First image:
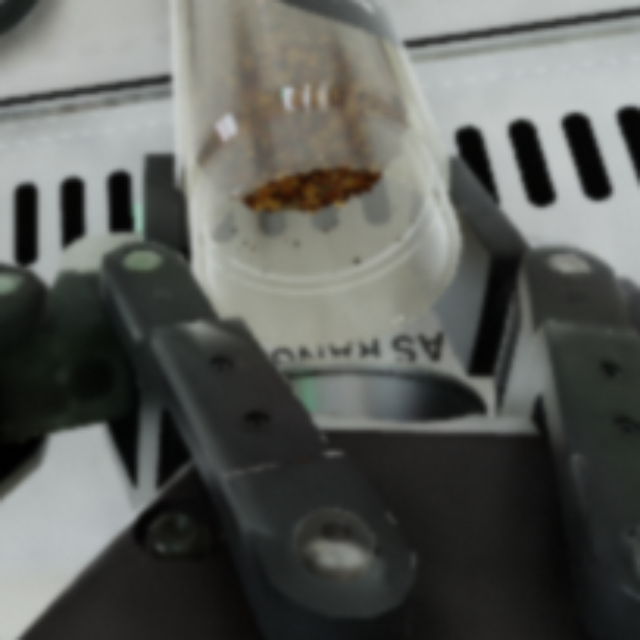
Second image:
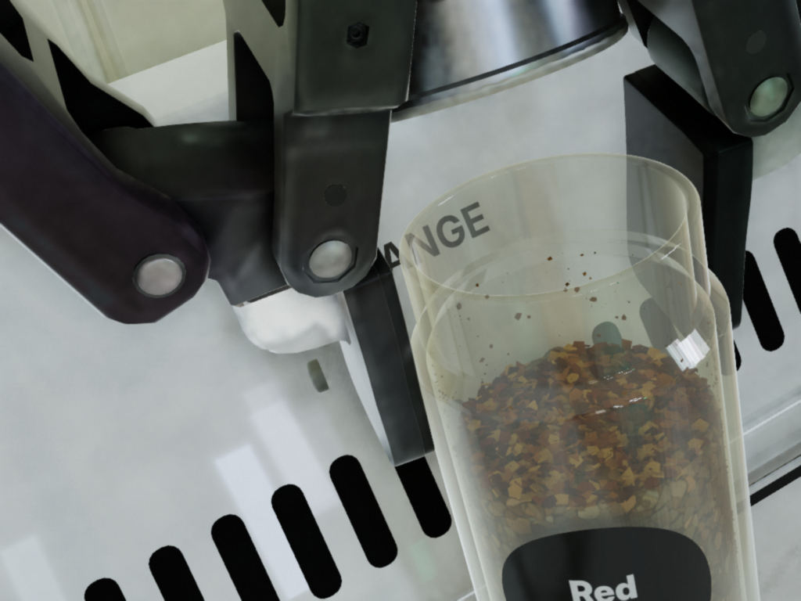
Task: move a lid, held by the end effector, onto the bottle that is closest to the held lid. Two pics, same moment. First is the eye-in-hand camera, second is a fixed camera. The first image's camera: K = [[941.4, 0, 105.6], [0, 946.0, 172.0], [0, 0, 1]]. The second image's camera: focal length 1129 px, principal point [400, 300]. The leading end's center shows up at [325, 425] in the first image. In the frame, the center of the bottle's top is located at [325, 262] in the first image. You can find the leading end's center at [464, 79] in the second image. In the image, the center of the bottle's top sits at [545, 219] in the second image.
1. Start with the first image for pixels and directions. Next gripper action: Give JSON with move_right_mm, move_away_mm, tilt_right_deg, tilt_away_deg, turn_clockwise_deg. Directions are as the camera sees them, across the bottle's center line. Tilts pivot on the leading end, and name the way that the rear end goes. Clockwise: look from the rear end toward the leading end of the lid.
{"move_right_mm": 4.4, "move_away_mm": -19.8, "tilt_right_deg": 3, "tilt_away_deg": -13, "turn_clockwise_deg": 0}
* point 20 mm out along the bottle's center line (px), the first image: [347, 368]
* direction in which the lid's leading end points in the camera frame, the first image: [0.03, -0.79, 0.62]
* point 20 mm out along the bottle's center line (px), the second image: [517, 73]
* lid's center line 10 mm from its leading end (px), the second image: [443, 8]
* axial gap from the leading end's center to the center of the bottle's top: 1.4 cm
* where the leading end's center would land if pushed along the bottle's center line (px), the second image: [484, 169]
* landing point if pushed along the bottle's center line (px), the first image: [313, 354]
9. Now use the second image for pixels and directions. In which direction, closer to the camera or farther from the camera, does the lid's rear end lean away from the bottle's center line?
farther
